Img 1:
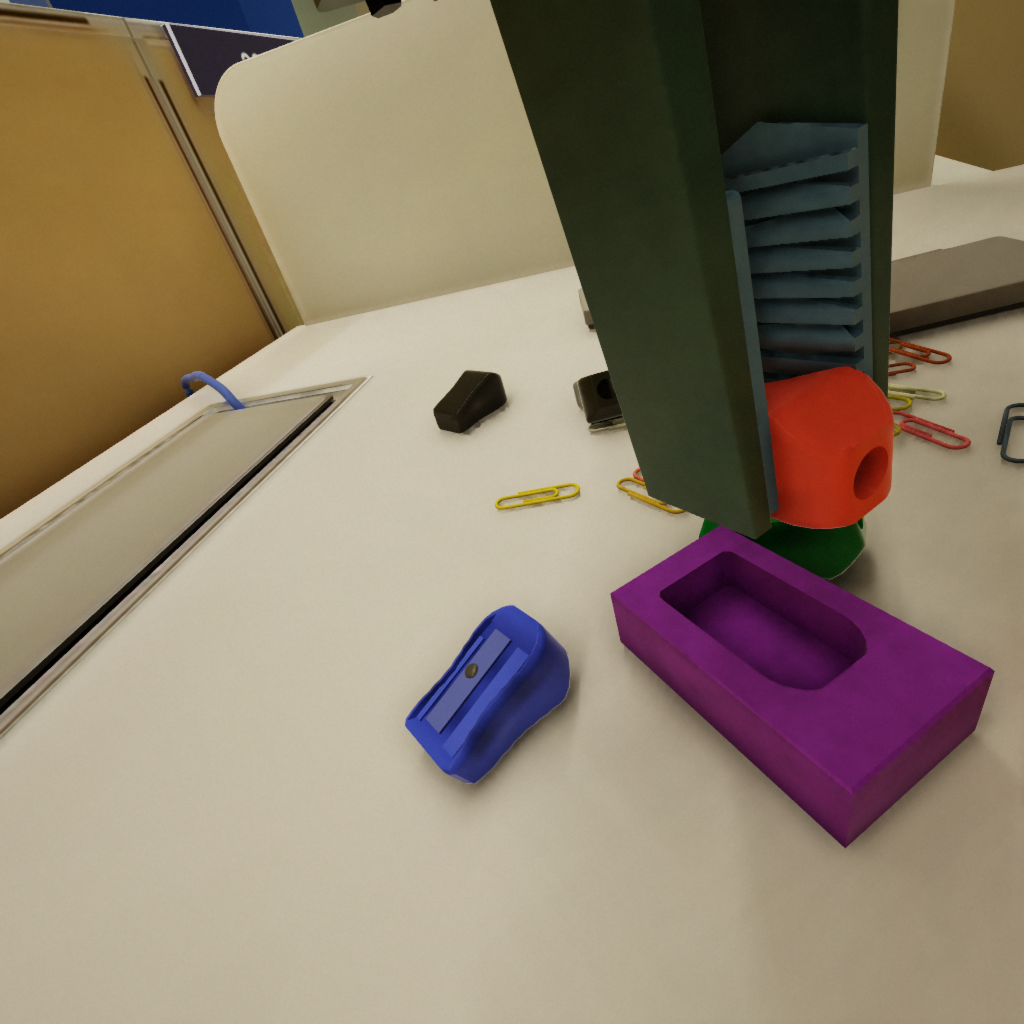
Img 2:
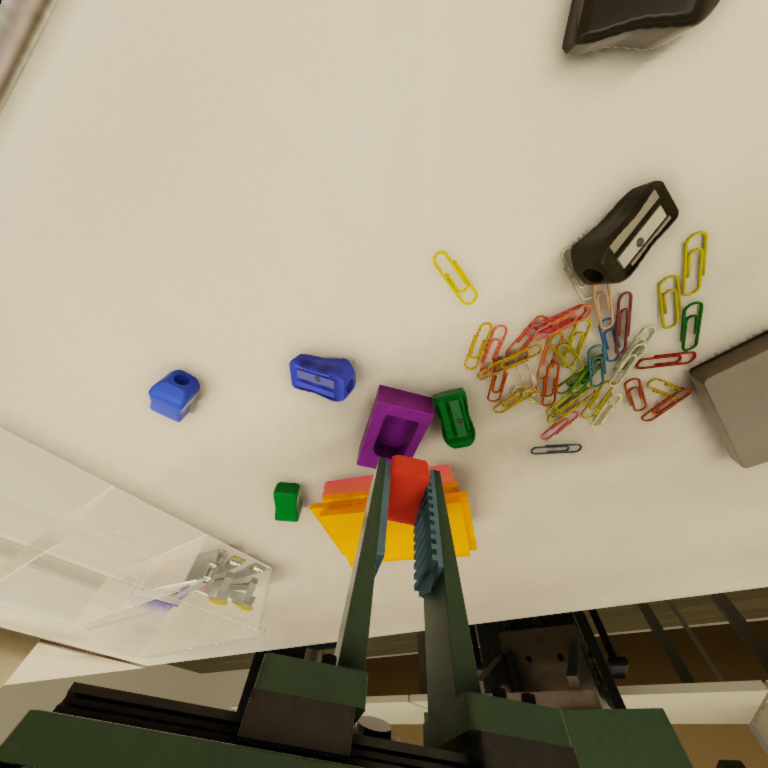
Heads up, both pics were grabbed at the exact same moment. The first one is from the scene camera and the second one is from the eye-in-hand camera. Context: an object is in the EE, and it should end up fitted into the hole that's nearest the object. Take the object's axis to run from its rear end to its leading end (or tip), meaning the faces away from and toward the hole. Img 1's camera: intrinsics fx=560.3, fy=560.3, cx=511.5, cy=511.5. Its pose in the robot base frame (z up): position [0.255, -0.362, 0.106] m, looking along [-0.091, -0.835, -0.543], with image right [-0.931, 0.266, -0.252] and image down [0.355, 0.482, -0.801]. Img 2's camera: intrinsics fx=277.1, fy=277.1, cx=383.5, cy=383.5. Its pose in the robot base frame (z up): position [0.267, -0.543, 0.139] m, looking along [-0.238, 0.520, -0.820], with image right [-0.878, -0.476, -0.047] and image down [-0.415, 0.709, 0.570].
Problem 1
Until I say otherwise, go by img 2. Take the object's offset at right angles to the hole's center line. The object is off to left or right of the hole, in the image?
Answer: Right
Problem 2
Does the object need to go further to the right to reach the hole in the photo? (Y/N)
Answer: N
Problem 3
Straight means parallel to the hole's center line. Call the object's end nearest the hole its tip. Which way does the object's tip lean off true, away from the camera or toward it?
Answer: Away
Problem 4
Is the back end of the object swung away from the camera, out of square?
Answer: No
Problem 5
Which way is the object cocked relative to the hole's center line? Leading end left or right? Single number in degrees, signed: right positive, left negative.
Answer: 1.1
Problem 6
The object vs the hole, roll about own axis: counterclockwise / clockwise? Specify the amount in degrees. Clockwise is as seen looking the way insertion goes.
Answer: counterclockwise, 2.8°
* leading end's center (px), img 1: [770, 479]
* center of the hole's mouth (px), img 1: [758, 614]
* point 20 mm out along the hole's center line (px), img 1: [756, 536]
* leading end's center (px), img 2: [402, 479]
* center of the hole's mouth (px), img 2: [394, 439]
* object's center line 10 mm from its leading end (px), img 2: [402, 495]
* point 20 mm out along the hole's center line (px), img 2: [393, 465]
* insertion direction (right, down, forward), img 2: [0.05, -0.57, 0.82]
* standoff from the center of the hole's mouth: 29.1 mm
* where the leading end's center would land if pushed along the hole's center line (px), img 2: [402, 439]
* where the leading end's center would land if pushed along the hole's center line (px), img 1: [770, 599]
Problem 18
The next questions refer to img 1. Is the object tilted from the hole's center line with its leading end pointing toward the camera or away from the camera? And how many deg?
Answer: toward, 0.4°
